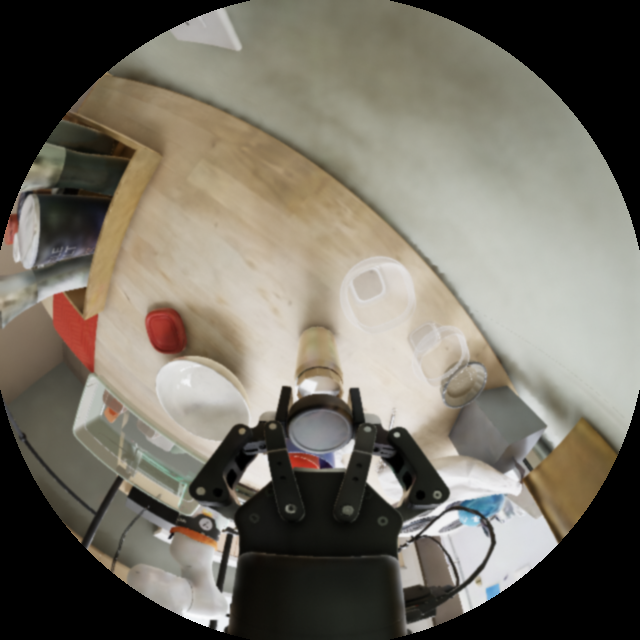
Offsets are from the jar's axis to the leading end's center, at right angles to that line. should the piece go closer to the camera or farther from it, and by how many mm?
farther from the camera, 2.9 mm

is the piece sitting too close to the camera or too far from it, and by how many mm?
too close to the camera, 2.9 mm

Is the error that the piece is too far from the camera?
No

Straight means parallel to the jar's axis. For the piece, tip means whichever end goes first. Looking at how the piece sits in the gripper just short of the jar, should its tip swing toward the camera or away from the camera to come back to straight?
Its tip should swing 8° toward the camera.

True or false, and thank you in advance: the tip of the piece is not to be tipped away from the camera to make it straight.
True
